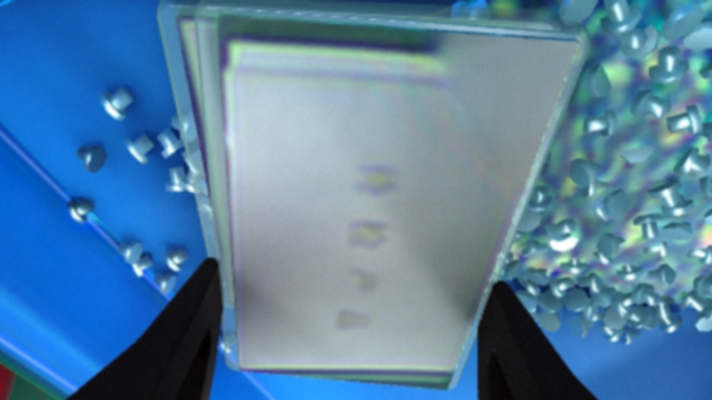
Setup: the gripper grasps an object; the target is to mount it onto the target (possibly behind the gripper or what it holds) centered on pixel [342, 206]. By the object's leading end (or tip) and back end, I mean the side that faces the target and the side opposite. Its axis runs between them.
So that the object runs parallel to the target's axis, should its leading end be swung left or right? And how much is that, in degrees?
Right, 1°

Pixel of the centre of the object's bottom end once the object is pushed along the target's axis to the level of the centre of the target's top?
[360, 208]

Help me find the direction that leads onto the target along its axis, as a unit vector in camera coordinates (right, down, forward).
[0.10, -0.81, 0.57]

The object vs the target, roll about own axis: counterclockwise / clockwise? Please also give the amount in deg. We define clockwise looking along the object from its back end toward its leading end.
Clockwise, 2°

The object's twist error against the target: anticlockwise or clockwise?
The twist error is clockwise.

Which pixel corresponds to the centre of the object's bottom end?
[359, 240]

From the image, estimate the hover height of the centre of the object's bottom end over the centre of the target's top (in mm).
8.5 mm

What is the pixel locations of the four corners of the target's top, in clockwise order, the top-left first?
[150, 1], [569, 20], [456, 328], [217, 309]

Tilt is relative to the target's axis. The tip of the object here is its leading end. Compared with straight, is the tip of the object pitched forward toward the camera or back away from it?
The tip is pitched back away from the camera.

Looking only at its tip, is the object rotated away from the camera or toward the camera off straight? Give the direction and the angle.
Away from the camera, 7°

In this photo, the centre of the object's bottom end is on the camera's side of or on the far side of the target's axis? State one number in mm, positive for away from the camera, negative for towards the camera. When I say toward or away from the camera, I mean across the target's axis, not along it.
0.3

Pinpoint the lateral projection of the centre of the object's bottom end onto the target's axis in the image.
[339, 238]

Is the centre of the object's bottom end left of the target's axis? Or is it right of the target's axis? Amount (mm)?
Right, 3.9 mm

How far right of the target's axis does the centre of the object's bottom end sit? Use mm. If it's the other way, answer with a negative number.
3.9

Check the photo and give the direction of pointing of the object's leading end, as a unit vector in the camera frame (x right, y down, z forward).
[0.09, -0.74, 0.67]

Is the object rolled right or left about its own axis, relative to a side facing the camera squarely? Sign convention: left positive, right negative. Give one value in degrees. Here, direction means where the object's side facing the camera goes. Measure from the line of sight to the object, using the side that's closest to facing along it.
-4
